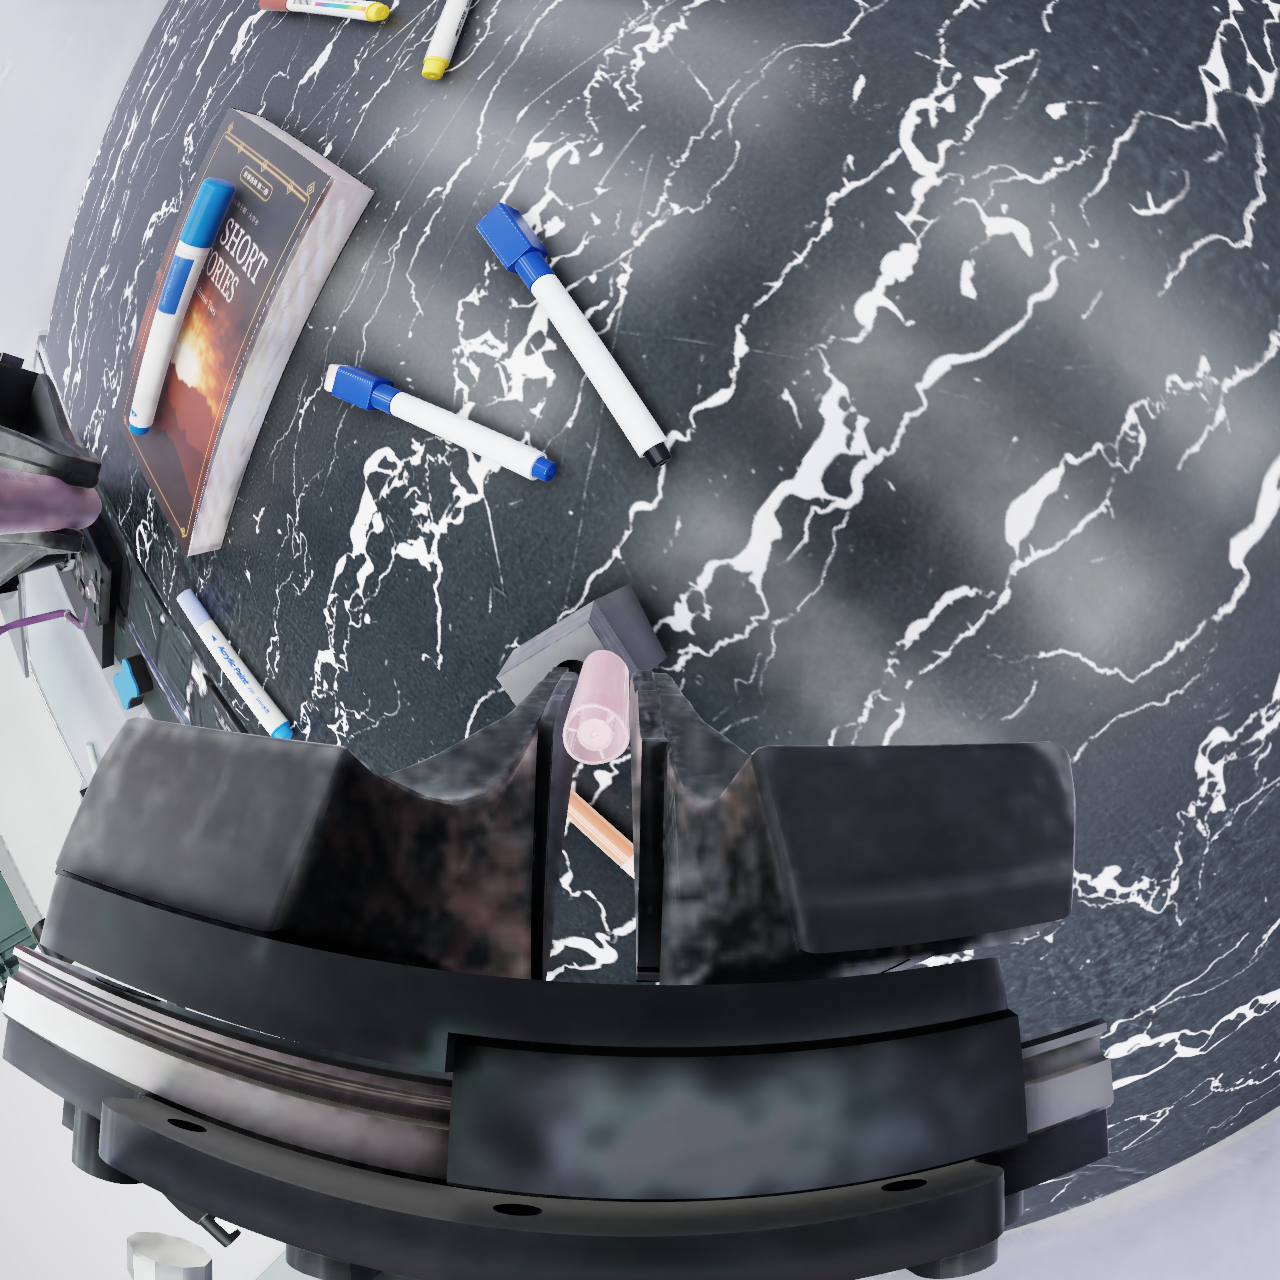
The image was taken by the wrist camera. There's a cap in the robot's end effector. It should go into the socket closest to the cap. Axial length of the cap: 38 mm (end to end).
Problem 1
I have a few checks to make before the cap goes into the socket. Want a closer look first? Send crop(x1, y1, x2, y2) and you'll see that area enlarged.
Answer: crop(500, 590, 710, 800)
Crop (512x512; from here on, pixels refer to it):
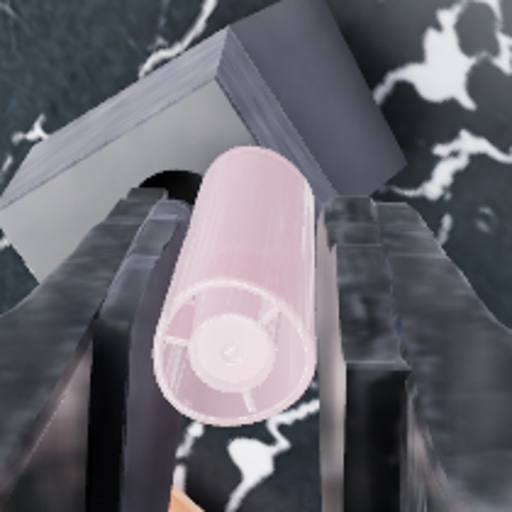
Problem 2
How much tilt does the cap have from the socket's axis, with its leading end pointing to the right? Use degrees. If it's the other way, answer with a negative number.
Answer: 1
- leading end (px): [254, 202]
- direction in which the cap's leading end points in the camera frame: [-0.01, -0.26, 0.97]
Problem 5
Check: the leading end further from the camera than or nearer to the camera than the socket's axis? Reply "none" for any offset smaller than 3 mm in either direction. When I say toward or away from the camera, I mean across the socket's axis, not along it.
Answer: nearer
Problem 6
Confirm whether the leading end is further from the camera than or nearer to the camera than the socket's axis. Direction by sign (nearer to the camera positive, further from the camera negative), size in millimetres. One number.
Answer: 5.6
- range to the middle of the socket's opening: 15.8 cm
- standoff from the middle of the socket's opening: 2.5 mm
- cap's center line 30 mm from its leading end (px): [237, 314]
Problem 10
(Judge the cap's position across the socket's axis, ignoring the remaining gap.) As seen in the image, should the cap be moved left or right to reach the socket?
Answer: Left
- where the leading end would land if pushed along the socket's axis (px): [255, 194]
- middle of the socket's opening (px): [182, 234]
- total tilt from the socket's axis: 1°
